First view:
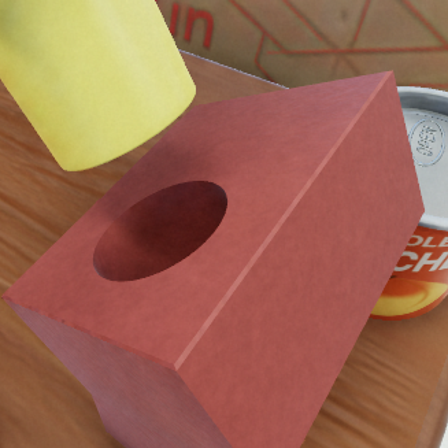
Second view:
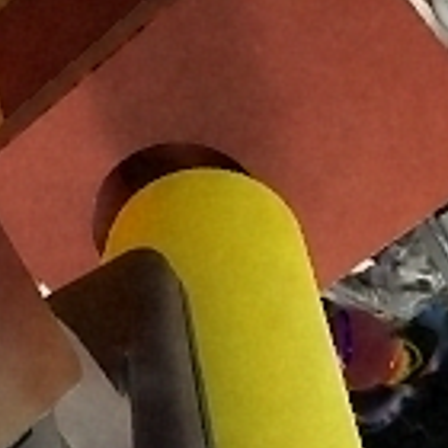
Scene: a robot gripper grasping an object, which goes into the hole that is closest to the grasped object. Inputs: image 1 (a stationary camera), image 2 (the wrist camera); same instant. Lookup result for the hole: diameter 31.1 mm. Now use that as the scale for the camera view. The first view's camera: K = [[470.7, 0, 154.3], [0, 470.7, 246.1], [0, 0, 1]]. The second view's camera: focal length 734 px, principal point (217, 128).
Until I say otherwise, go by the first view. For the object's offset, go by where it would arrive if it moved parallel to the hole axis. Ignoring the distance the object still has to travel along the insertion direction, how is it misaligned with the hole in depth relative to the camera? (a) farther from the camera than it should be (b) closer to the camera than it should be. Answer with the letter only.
a
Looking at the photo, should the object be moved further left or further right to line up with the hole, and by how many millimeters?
Further left, 5.0 mm
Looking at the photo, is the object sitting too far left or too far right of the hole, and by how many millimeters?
Too far right, 5.0 mm
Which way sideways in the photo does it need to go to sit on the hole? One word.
left
